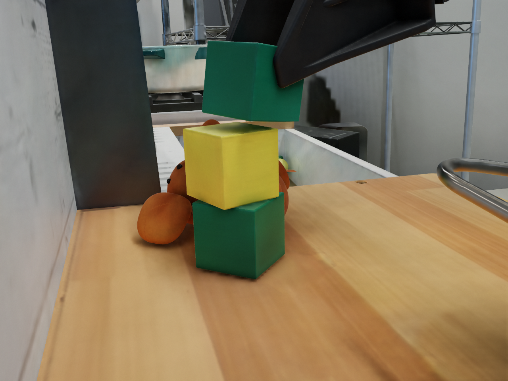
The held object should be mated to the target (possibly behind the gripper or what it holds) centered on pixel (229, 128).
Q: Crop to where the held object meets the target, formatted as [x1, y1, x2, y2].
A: [150, 0, 380, 230]
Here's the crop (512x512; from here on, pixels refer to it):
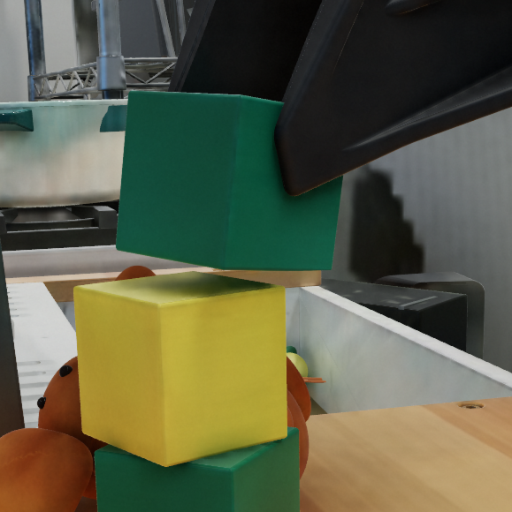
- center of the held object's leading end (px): [223, 261]
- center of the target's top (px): [177, 285]
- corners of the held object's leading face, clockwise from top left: [113, 250], [224, 254], [333, 272], [223, 270]
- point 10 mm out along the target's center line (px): [175, 231]
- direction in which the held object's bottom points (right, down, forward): [-0.10, 0.97, 0.21]
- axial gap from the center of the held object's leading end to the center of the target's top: 3.9 mm
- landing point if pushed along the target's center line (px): [224, 282]
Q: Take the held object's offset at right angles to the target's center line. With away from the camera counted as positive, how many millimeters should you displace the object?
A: -2.3 mm
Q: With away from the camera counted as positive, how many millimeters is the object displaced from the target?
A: 2.3 mm
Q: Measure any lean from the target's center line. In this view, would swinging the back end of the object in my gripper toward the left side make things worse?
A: No
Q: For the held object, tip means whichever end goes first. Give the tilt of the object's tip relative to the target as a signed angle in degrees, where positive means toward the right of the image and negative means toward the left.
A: -8°
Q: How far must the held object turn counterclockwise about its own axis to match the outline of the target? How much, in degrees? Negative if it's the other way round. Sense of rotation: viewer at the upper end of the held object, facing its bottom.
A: -9
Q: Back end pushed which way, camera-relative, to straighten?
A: Toward the camera.
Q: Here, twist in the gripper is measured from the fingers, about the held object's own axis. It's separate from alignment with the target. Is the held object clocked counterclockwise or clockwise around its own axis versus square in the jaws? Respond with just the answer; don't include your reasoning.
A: counterclockwise
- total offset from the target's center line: 9.0 mm
